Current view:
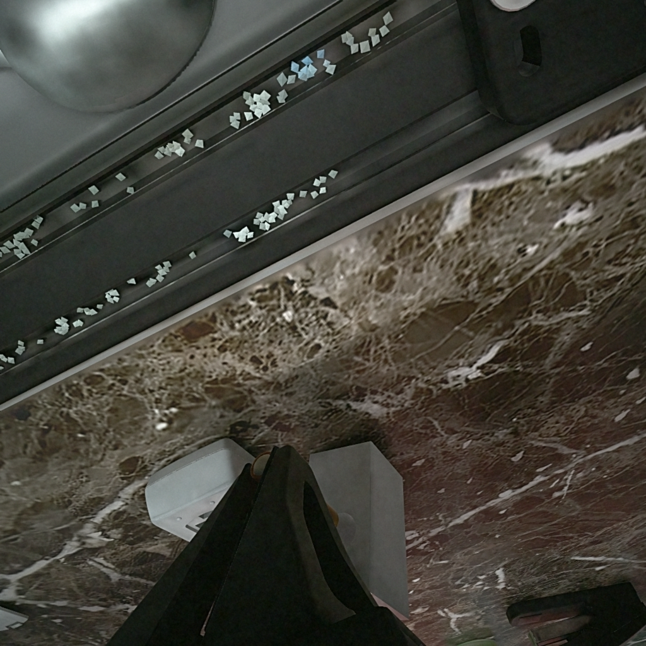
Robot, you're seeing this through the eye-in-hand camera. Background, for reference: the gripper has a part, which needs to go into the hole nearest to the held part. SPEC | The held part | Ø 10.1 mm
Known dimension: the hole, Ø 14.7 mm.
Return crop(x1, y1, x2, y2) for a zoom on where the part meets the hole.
crop(300, 480, 400, 580)
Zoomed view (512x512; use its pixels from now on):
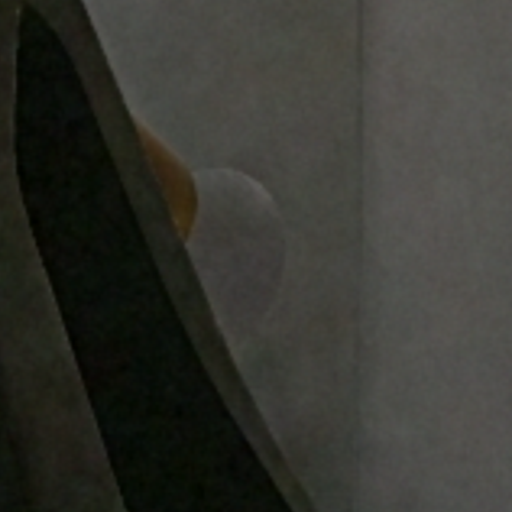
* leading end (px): (148, 225)
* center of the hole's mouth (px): (201, 262)
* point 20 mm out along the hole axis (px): (72, 157)
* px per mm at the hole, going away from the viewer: 10.9
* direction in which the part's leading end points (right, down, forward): [0.51, 0.69, 0.52]
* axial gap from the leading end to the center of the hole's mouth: 14 mm
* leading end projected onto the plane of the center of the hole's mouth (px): (235, 296)
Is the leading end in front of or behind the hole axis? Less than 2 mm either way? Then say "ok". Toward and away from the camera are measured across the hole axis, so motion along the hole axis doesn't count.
in front
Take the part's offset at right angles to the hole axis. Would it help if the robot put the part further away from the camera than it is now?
Yes
